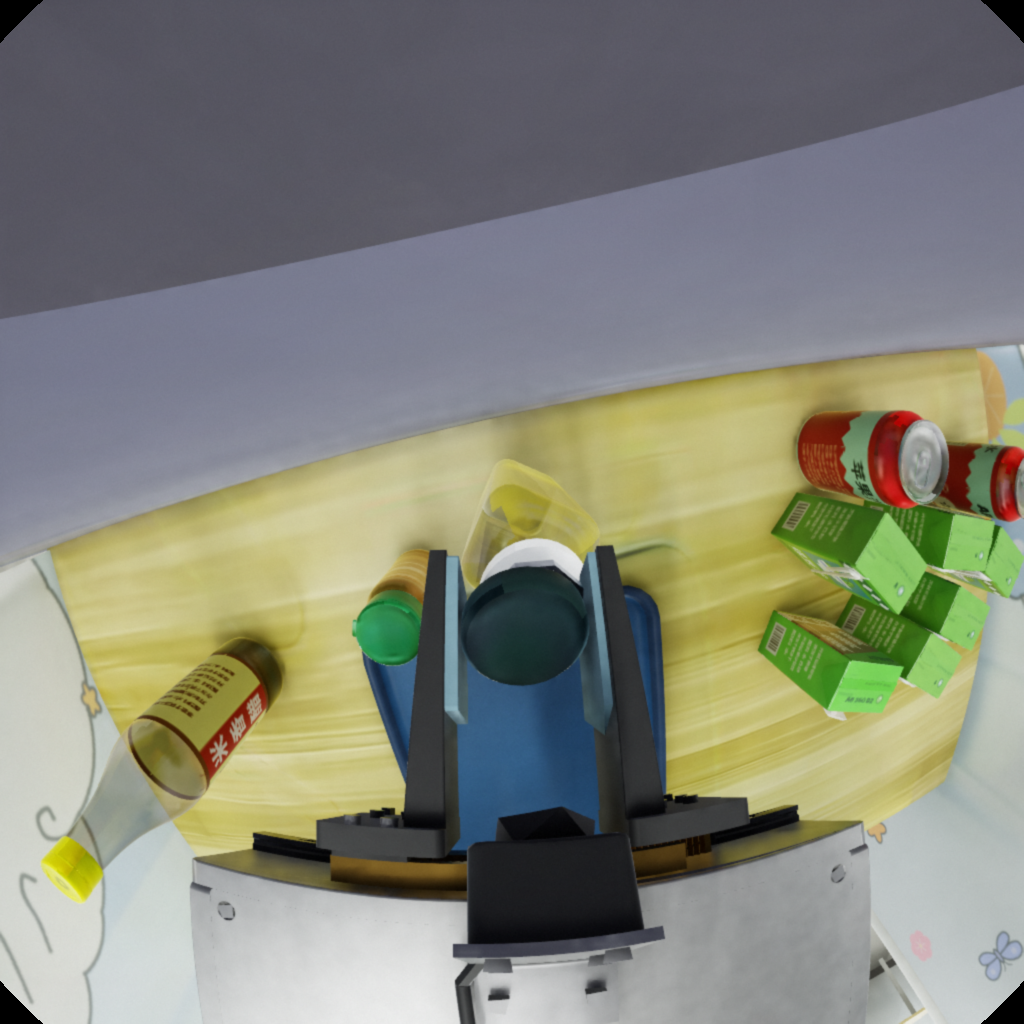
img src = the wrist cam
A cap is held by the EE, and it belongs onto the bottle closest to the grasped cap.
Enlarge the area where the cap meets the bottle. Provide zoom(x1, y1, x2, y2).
zoom(410, 480, 640, 710)
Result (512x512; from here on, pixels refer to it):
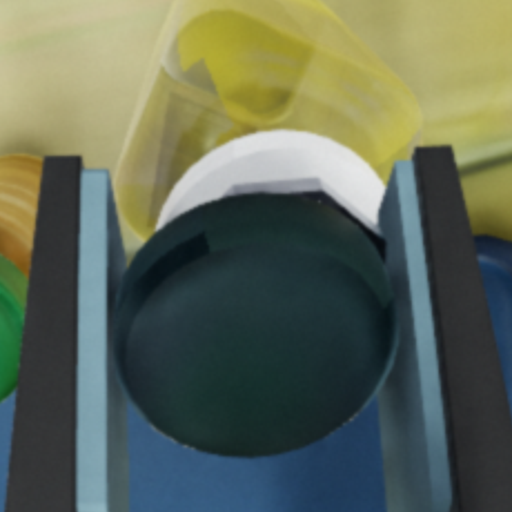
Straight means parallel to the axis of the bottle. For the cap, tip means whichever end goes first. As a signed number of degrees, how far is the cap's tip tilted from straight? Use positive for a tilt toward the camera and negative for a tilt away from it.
+9°
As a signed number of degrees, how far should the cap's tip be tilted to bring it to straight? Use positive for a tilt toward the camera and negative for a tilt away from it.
-9°
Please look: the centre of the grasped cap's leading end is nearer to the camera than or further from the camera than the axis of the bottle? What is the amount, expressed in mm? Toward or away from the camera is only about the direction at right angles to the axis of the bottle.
0.2 mm further
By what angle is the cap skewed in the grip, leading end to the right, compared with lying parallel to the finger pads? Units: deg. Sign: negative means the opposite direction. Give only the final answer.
0
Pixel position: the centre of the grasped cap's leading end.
[252, 314]
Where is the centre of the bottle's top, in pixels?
[285, 293]
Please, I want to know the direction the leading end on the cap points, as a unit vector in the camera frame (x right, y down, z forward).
[-0.04, -0.32, 0.95]
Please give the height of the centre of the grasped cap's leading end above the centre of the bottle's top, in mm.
4.2
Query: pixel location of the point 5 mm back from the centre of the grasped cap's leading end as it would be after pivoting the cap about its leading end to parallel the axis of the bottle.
[254, 331]
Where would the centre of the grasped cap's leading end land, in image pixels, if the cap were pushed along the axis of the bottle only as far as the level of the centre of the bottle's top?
[251, 300]
